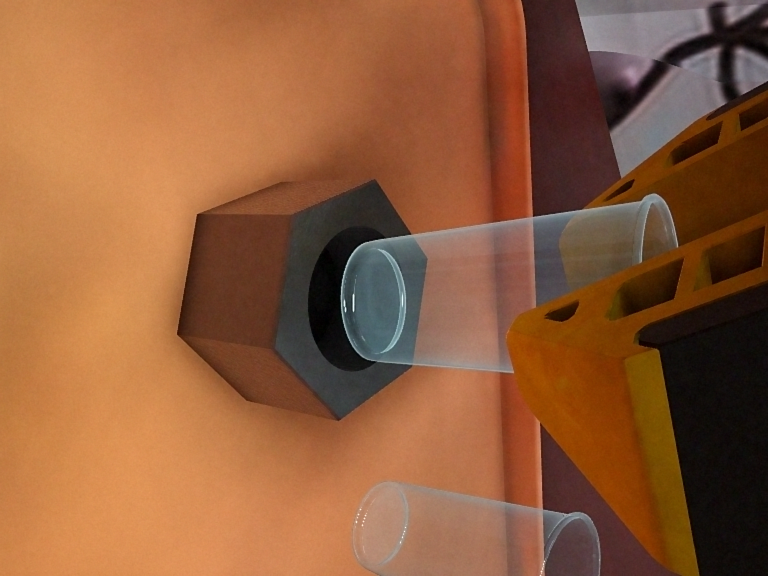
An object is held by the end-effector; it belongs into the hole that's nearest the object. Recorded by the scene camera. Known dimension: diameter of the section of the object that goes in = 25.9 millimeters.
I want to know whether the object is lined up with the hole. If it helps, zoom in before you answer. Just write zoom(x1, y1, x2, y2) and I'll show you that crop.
zoom(290, 60, 680, 450)
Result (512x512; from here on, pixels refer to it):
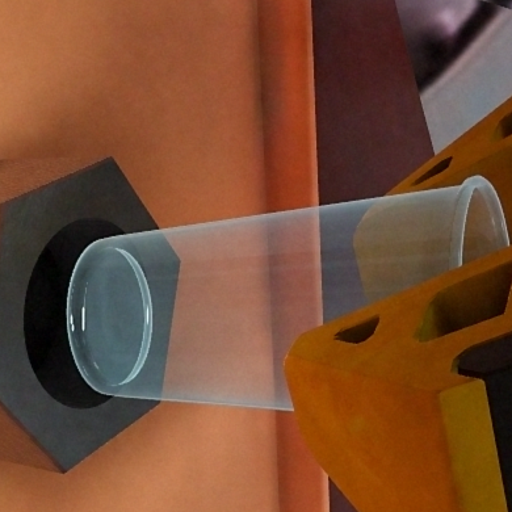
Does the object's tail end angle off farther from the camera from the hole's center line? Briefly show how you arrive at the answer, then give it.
If it were straight, the object would be seen about 50° from end-on
It's seen about 59° from end-on
Its tail end leans 59 - 50 = 9° farther from the camera, so its leading end points closer to the camera
=> Yes
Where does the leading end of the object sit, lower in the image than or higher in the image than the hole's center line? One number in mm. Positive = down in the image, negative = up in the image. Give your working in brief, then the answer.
Leading end at [109, 316], hole at [91, 313]
Gap along the axis ≈ 3.8 mm
Pushed straight in, it lands at [90, 314]
Its miss has a component of 1.4 px down in the image
Scale that way ≈ 6.59 px/mm
Offset = 1.4 / 6.59 = 0.2 mm
=> 0.2
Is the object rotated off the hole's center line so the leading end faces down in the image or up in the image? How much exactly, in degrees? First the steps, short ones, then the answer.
Leading end at [109, 316]
30 mm back along its center line: [299, 310]
If it were straight, that would be at [284, 332]
The difference has a component of 23.8 px up in the image
At about 7.5 px/mm, that's 23.8 / 7.5 = 3.2 mm
Its tail end leans asin(3.2 / 30) = 6° that way, so its leading end points down in the image
=> 6 degrees down
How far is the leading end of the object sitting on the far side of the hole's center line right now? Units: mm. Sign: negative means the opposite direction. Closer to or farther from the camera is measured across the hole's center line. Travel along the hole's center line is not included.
-0.1
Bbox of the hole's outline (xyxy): [23, 217, 149, 409]
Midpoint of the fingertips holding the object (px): [331, 320]
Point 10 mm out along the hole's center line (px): [142, 318]
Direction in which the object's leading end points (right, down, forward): [-0.86, 0.04, 0.51]
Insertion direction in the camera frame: [-0.77, -0.06, 0.63]
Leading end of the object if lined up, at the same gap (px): [110, 315]
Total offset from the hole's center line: 0.2 mm
